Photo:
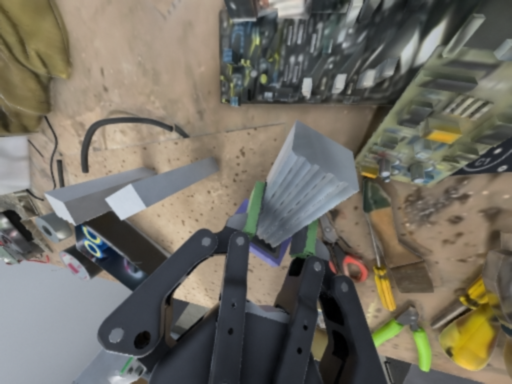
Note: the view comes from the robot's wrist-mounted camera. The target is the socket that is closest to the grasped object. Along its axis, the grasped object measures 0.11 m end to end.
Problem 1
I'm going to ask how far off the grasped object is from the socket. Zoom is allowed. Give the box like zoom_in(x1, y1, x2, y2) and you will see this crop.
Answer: zoom_in(240, 140, 390, 290)
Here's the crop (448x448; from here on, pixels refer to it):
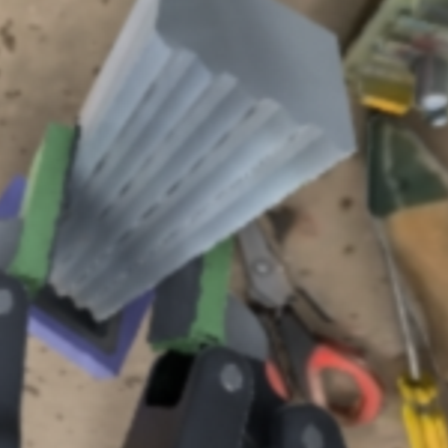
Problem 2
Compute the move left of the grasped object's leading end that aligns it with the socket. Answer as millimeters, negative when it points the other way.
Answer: -4
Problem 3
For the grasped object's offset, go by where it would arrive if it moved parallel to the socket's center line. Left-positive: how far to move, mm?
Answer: -4 mm
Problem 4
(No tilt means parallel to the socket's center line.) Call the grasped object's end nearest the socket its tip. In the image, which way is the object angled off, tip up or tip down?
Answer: Tip down
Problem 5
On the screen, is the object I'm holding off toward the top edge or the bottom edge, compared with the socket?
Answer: top
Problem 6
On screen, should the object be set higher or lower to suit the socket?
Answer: lower
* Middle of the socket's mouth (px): (71, 272)
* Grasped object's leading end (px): (67, 257)
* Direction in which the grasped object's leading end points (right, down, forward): [-0.25, 0.51, 0.82]
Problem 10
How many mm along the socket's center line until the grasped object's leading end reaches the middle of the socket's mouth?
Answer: Unclear from this far: about 0 to 17 mm. A closer look would help.
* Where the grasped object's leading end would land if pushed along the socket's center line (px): (62, 262)
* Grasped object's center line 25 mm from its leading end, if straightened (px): (87, 236)
